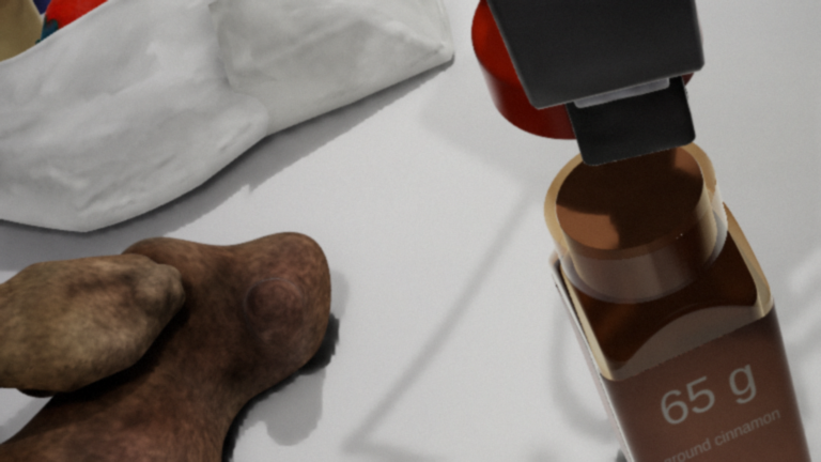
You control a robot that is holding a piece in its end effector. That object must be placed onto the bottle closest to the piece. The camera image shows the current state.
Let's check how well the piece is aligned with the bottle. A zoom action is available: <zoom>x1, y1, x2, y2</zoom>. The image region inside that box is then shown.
<zoom>451, 0, 821, 370</zoom>
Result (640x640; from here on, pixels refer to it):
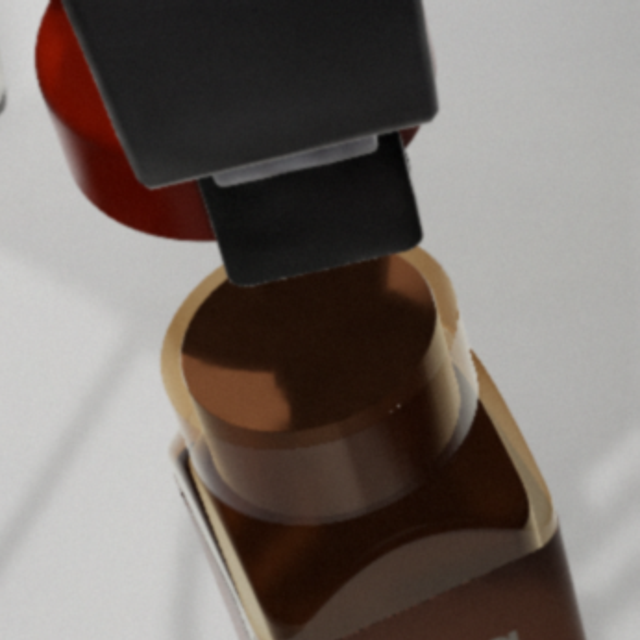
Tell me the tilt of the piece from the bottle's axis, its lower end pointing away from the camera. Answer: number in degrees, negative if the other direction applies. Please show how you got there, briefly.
Lower end at (246,100)
10 mm back along its center line: (227,39)
If it were straight, that would be at (225,35)
The difference has a component of 4.2 px nearer to the camera
At about 5.26 px/mm, that's 4.2 / 5.26 = 0.8 mm
Its tail end leans asin(0.8 / 10) = 5° that way, so its lower end points further from the camera
So: 5
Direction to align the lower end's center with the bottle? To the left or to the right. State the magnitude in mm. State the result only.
Left, 1.6 mm
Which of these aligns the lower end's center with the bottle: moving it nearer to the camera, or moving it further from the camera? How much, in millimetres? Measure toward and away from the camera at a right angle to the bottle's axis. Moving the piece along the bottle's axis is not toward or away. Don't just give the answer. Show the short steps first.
Lower end at (246,100), bottle at (306,332)
Gap along the axis ≈ 35.9 mm
Pushed straight on, it lands at (312,311)
Its miss has a component of 17.5 px further from the camera
Scale that way ≈ 5.45 px/mm
Offset = 17.5 / 5.45 = 3.2 mm
So: Nearer, 3.2 mm
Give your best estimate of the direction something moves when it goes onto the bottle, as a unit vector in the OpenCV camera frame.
[0.33, 0.67, 0.67]
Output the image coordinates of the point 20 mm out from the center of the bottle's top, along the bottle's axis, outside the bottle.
(269,219)
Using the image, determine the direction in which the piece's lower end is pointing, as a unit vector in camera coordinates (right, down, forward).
[0.31, 0.61, 0.73]
